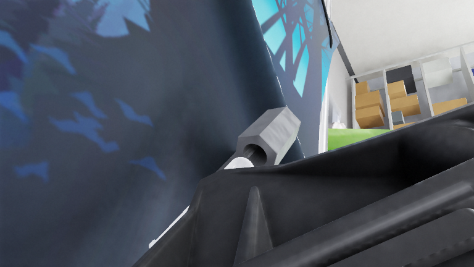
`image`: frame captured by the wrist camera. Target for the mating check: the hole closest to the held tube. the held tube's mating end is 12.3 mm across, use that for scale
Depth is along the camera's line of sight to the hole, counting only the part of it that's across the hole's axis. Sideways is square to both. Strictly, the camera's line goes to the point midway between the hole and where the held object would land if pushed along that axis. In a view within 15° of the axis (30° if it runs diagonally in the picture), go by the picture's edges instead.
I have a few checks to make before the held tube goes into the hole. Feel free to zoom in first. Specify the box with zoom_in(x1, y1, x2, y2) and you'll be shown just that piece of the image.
zoom_in(200, 110, 300, 210)
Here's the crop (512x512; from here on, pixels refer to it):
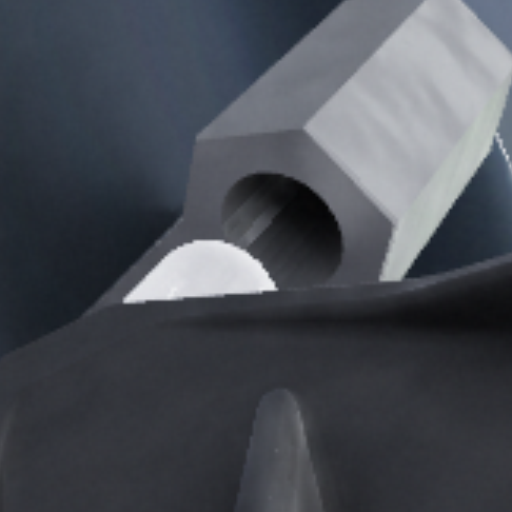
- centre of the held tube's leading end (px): (247, 269)
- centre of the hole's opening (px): (280, 232)
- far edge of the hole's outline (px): (248, 269)
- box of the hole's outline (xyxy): [221, 172, 342, 289]
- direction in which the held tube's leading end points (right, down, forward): [0.59, -0.57, 0.58]
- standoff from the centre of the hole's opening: 8 mm
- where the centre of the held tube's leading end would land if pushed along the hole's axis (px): (285, 225)
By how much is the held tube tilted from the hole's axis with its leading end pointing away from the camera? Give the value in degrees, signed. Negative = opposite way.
-15
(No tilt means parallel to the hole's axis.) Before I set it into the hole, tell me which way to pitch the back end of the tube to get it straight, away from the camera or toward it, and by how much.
Toward the camera by 15°
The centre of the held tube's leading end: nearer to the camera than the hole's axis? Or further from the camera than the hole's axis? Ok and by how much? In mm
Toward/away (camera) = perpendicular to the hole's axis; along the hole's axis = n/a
nearer, 1 mm
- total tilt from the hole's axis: 15°
